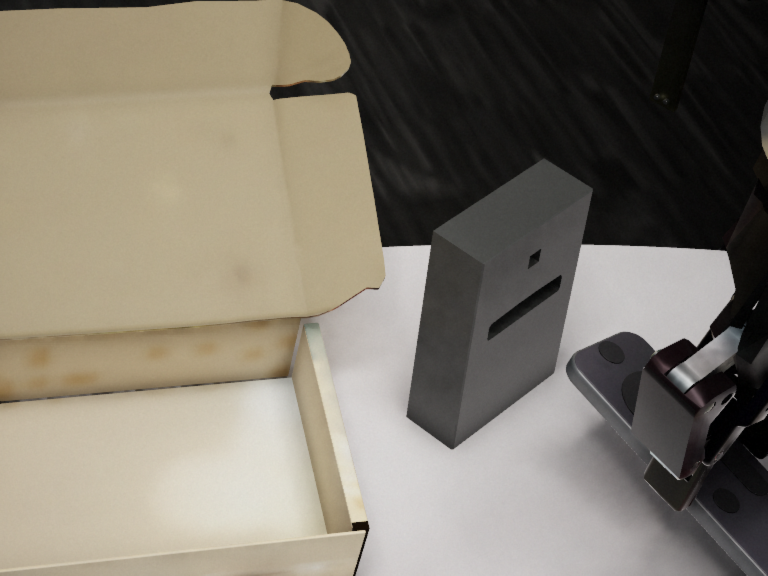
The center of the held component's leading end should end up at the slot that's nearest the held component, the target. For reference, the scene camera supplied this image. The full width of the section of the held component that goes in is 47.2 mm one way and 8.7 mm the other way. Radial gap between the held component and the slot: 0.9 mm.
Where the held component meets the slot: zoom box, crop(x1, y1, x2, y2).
crop(368, 176, 768, 576)
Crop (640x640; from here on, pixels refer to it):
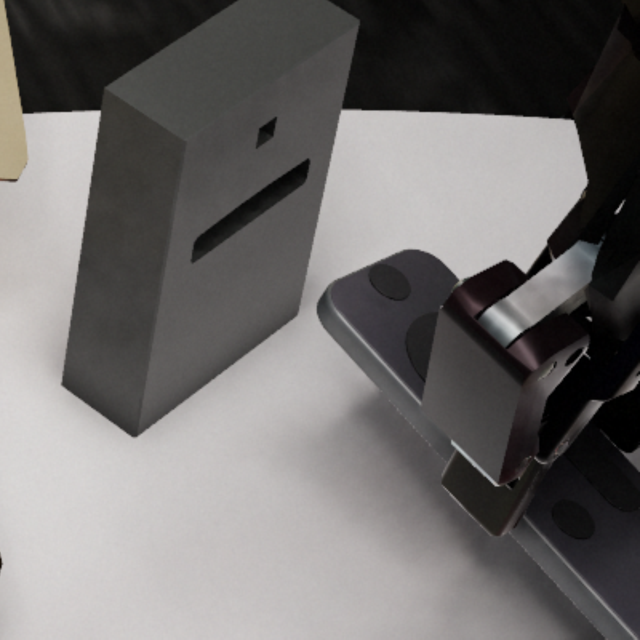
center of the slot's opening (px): [251, 209]
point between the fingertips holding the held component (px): [542, 469]
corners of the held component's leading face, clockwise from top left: [324, 282], [413, 242], [399, 261], [311, 302]
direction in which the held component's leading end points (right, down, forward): [-0.62, -0.70, 0.35]
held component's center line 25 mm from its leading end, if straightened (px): [438, 322]

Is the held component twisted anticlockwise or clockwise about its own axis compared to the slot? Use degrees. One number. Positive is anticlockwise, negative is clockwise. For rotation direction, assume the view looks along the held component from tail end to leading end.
-11

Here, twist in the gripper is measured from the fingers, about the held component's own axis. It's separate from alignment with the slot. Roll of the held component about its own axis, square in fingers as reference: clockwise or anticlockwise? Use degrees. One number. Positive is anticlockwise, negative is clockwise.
-11

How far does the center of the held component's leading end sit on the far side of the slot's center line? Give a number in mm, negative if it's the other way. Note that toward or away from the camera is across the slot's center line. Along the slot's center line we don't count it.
6

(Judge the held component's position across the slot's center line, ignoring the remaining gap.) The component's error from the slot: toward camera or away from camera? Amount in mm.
Away from camera, 6 mm.

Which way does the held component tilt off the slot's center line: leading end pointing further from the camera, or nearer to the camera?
nearer

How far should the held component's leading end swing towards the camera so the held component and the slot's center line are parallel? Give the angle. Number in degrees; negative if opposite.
-5

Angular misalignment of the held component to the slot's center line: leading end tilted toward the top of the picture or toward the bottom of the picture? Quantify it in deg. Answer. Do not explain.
up, 13°
